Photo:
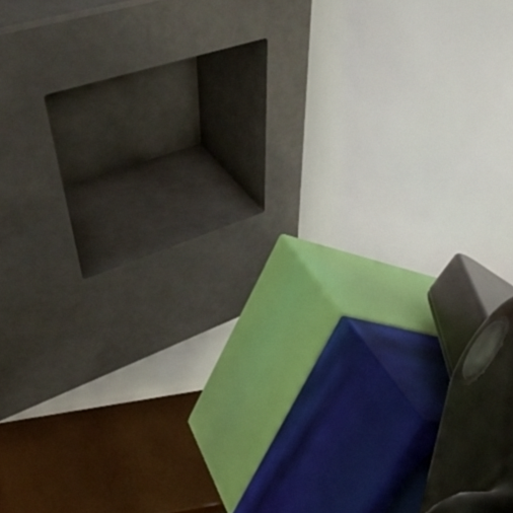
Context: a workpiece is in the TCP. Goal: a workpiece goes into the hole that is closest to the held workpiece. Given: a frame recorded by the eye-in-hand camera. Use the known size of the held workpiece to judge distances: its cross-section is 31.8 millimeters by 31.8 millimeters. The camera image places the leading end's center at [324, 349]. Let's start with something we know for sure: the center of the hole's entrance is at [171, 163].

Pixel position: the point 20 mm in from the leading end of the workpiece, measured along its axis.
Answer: [385, 437]

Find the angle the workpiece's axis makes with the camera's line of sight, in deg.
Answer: 44.6

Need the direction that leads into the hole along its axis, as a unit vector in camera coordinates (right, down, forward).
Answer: [-0.60, -0.64, 0.48]

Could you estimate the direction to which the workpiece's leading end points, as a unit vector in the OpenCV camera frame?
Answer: [-0.44, -0.56, 0.70]

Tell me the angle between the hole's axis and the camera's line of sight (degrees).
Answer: 43.7

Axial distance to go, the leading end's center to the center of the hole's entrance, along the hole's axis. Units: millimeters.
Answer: 34 mm

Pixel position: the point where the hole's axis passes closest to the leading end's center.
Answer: [293, 301]

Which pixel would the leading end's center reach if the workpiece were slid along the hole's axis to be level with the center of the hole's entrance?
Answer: [211, 217]

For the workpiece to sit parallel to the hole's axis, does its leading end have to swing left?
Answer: Yes

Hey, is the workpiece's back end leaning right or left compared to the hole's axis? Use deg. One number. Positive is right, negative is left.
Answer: -4.5

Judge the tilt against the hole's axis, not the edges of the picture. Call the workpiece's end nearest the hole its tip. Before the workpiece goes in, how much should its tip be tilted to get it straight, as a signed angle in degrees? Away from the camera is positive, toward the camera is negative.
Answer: -15.6°

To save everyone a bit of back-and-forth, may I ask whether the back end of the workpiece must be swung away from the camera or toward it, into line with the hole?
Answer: Away

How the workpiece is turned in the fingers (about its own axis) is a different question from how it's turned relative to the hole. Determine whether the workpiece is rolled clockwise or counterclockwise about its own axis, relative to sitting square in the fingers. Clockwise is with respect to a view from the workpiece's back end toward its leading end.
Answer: Counterclockwise

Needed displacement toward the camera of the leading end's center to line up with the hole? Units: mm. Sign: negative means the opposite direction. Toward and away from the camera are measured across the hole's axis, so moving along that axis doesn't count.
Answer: 15

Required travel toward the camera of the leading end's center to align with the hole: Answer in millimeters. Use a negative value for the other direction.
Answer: 15

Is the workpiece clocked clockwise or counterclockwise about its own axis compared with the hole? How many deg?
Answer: 30.6° clockwise

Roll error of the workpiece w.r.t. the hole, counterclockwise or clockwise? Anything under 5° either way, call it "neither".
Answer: Clockwise

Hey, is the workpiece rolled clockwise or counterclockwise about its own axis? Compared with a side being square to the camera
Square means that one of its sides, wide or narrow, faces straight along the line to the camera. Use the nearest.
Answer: Counterclockwise
